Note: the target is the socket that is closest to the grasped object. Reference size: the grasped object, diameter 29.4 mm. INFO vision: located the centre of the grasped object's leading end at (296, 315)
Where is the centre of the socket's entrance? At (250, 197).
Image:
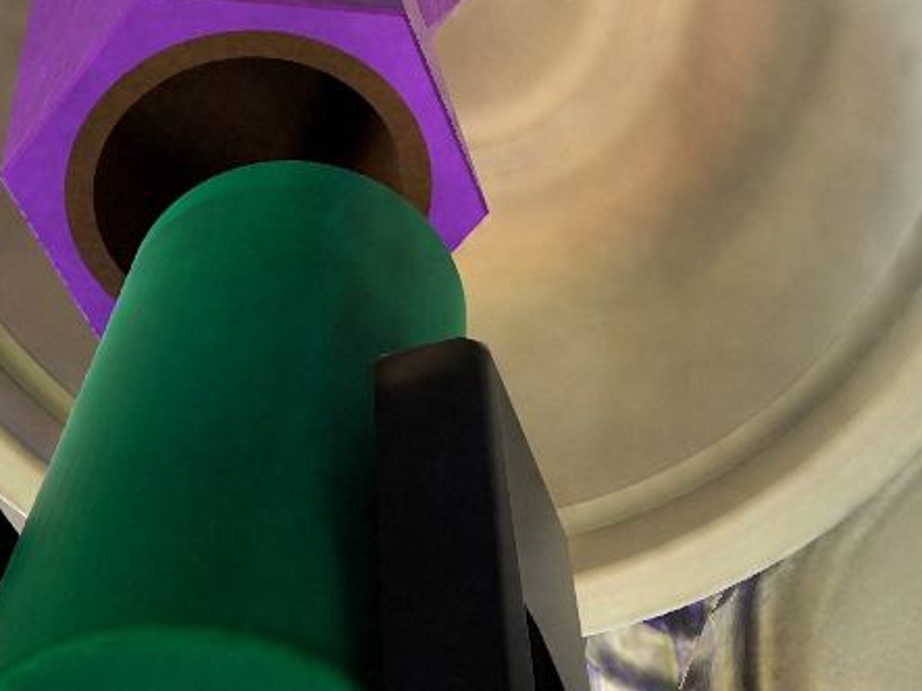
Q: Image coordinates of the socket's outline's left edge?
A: (94, 214)
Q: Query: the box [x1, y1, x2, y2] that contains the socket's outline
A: [93, 57, 404, 324]
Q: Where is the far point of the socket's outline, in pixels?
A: (264, 324)
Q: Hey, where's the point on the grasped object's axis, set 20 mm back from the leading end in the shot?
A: (272, 442)
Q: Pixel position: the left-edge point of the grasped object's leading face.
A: (128, 321)
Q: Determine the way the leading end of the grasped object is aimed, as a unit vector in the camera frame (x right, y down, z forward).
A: [0.06, -0.41, 0.91]
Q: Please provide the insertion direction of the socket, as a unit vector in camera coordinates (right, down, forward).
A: [-0.10, -0.50, 0.86]
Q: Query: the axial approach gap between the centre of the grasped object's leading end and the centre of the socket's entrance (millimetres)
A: 19.9 mm
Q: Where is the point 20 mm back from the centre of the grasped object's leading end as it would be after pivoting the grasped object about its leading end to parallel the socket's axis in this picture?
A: (314, 466)
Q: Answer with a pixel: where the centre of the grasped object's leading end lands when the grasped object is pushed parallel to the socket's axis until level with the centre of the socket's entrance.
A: (282, 198)
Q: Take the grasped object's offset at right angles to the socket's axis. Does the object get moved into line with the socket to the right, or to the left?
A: left
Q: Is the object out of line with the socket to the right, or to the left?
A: right
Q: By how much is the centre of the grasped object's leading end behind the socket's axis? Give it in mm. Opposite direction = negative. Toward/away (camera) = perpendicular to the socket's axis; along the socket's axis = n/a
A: 0.4
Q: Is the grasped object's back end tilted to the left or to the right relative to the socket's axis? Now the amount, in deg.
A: left, 8.5°
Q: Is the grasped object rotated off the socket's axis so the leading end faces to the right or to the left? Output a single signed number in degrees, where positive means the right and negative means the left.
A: 8.5
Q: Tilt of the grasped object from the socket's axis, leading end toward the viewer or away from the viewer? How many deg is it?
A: away, 7.0°
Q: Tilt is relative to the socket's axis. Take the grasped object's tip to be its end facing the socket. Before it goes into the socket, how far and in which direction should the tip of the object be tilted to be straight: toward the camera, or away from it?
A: 7.0° toward the camera
